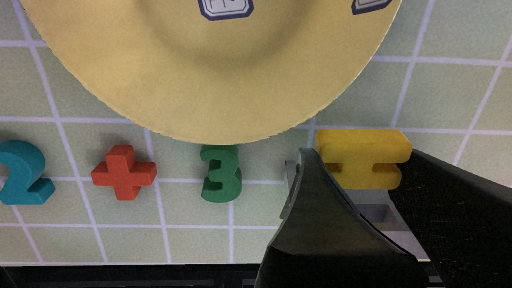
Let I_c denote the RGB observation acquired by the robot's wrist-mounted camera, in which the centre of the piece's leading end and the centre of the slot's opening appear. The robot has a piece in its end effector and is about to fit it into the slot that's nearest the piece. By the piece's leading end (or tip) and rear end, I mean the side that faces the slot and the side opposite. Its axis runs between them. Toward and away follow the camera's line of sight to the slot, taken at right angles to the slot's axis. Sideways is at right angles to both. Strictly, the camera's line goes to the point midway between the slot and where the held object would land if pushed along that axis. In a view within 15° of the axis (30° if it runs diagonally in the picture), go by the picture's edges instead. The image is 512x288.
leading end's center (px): (351, 181)
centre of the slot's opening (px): (354, 212)
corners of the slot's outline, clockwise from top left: (313, 203), (387, 204), (399, 222), (318, 222)
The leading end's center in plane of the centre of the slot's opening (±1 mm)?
no
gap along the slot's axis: 19 mm
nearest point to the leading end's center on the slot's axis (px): (361, 179)
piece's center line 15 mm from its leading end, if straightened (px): (357, 150)
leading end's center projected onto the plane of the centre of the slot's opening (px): (345, 214)
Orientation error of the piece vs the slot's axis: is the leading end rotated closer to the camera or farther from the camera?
farther
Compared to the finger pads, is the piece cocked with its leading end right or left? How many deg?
1.2 degrees right
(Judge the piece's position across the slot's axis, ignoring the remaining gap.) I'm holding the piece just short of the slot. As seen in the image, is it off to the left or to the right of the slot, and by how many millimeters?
To the left, 4 mm
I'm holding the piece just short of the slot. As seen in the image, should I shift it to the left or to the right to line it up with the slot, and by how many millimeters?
To the right, 4 mm
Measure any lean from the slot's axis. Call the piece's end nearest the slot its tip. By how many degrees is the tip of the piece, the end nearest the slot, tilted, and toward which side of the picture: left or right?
2.6° to the left
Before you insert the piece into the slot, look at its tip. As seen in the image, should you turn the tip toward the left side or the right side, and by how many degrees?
The right side, 2.6 degrees
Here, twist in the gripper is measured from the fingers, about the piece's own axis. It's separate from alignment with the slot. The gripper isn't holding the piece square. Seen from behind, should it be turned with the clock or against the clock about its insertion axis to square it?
It should be turned against the clock.
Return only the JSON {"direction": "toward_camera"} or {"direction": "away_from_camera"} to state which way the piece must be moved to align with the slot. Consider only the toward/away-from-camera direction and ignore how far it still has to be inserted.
{"direction": "away_from_camera"}
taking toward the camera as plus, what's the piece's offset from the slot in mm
+3 mm
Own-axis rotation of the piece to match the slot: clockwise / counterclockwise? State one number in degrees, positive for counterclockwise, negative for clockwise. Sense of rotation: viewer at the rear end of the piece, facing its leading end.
-0.1
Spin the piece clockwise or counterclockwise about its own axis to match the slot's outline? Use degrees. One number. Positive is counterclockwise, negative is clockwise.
-0.1
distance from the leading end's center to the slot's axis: 4 mm
